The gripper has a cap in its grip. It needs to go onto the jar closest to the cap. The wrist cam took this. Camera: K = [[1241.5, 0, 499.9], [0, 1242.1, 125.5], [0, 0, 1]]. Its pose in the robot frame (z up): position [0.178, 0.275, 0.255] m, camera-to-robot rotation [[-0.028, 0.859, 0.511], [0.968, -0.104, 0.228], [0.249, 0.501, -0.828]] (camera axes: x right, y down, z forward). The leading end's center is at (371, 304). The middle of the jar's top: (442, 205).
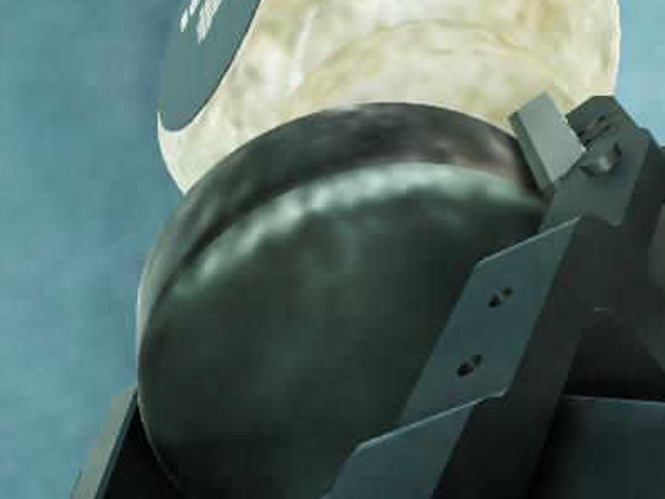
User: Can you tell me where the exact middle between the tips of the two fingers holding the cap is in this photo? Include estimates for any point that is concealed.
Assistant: (372, 295)
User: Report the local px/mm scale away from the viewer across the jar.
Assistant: 5.0
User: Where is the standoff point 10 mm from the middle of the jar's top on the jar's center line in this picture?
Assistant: (456, 241)
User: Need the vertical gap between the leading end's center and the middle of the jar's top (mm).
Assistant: 21.6 mm
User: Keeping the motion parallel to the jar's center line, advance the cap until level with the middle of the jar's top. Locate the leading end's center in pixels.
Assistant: (349, 219)
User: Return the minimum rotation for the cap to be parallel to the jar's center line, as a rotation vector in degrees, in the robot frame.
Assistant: [0, 4, 0]
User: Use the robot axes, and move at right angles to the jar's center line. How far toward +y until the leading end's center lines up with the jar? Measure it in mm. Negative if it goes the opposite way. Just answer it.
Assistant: 15.0
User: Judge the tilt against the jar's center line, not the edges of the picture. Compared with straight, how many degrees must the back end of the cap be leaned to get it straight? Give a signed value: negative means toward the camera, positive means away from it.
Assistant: +4°
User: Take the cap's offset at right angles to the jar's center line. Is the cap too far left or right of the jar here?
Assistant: left
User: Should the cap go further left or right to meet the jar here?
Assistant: right
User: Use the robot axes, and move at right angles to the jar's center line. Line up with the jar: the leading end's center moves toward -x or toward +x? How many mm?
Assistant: -x, 0.5 mm
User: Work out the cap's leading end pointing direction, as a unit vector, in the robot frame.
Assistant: [0.06, 0.00, -1.00]
